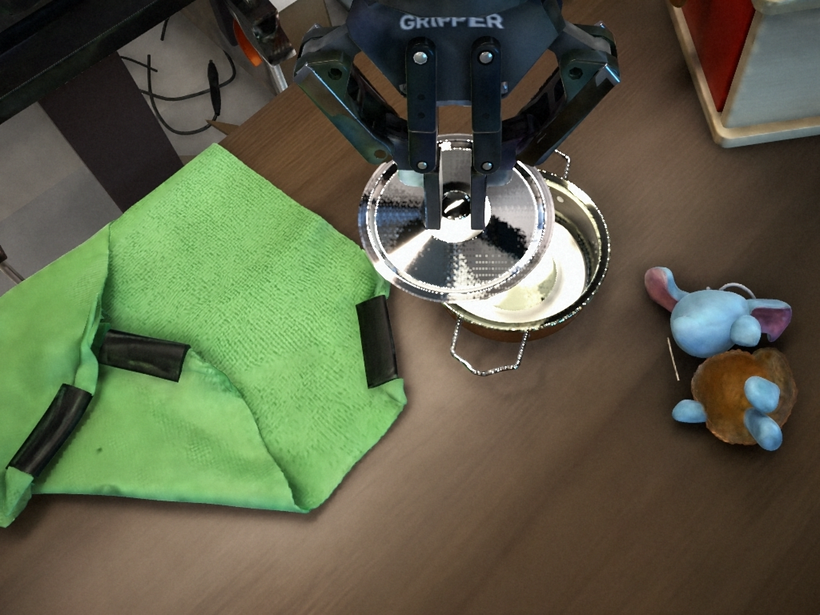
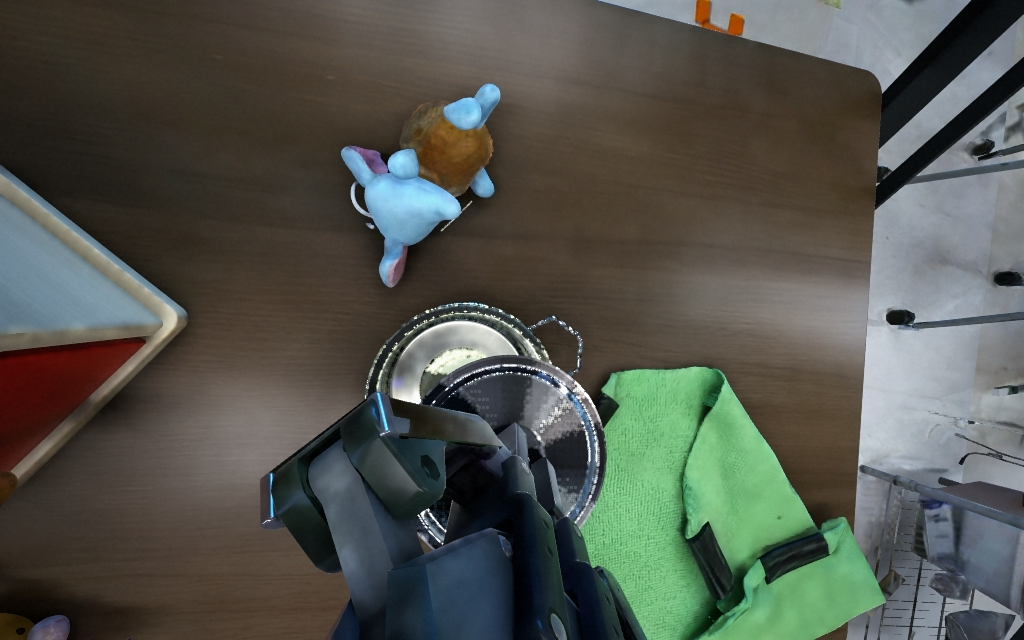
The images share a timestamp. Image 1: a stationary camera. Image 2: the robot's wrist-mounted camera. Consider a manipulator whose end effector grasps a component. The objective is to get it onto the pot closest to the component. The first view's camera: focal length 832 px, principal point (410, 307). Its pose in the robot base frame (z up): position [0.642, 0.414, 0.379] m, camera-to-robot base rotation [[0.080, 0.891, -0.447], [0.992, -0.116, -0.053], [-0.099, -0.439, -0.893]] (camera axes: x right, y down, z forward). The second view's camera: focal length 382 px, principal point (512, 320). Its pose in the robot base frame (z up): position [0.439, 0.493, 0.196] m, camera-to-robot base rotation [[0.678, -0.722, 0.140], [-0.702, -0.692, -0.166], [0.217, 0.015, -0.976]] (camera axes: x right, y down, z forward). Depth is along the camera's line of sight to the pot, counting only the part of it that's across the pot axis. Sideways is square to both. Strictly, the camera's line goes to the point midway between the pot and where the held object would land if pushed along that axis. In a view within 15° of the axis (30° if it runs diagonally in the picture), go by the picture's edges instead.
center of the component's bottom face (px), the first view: (455, 216)
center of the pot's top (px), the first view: (513, 244)
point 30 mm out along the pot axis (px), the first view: (514, 213)
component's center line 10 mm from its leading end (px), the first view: (455, 205)
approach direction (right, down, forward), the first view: [0.10, 0.44, 0.89]
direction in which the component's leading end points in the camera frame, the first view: [0.06, 0.41, 0.91]
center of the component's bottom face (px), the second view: (507, 460)
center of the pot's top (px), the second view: (466, 398)
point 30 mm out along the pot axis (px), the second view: (472, 413)
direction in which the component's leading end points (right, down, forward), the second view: [-0.21, 0.04, 0.98]
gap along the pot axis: 25 mm
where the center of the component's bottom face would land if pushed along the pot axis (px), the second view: (497, 442)
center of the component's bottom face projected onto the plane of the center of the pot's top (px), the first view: (458, 241)

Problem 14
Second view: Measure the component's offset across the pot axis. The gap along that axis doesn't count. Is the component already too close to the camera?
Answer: No

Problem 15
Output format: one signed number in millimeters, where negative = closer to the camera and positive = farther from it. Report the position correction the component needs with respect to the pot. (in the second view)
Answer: -29

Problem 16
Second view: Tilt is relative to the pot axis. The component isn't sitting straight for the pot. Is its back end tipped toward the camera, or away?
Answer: Toward

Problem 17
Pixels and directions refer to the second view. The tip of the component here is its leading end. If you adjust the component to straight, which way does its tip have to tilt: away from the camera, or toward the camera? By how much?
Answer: Toward the camera, 3 degrees

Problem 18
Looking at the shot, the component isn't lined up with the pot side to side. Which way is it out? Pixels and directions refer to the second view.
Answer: Right

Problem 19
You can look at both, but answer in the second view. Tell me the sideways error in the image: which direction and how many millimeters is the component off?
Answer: Right, 4 mm
